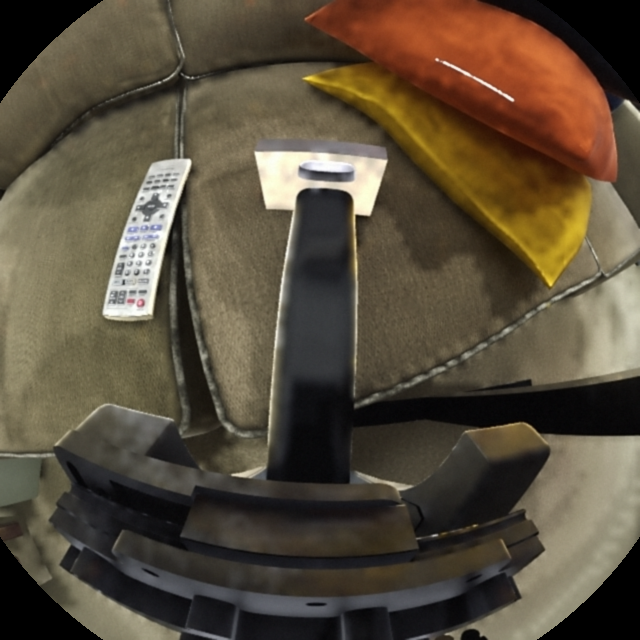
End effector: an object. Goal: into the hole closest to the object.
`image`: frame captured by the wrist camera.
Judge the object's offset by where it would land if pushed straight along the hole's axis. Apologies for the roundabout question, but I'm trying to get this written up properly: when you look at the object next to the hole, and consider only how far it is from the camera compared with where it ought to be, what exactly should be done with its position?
Move it closer to the camera
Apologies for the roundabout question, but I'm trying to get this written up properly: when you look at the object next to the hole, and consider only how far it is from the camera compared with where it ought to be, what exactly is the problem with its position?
It's too far from the camera
